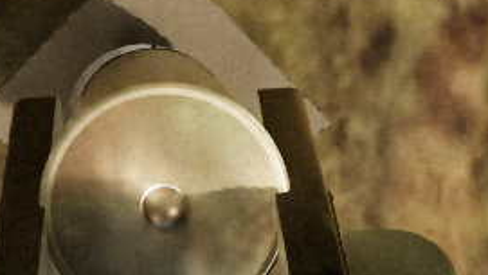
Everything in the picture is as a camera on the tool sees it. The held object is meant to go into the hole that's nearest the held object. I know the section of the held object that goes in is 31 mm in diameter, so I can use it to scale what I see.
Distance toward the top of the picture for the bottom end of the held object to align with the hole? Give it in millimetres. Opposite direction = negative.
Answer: 0

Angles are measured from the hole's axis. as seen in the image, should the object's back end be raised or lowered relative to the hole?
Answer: it should be raised.

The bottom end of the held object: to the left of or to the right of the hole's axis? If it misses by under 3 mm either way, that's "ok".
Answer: ok

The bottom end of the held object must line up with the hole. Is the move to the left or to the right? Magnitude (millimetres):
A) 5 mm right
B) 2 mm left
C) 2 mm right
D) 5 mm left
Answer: B

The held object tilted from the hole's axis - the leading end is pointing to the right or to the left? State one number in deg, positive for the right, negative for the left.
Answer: -0.3

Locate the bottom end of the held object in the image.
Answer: (153, 125)

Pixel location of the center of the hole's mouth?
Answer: (143, 121)

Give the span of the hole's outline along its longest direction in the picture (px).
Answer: 155 px

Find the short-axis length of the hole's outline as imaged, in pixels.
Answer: 154 px

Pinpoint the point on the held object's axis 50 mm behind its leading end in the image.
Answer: (158, 165)

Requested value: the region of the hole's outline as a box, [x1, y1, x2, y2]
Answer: [65, 44, 220, 199]

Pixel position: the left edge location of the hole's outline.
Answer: (65, 121)

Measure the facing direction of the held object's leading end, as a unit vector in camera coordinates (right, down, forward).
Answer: [0.02, -0.14, 0.99]

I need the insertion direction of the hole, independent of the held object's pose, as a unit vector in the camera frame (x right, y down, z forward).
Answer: [0.02, -0.06, 1.00]

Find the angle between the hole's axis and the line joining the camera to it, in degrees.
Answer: 2.2°

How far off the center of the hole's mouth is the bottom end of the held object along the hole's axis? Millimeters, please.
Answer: Unclear from nearly end-on: probably 0 to 15 mm. A look from the side would help.

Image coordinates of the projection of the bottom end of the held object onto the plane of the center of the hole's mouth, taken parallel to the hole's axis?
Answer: (153, 122)

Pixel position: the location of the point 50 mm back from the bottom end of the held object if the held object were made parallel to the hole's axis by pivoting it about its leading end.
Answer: (156, 139)
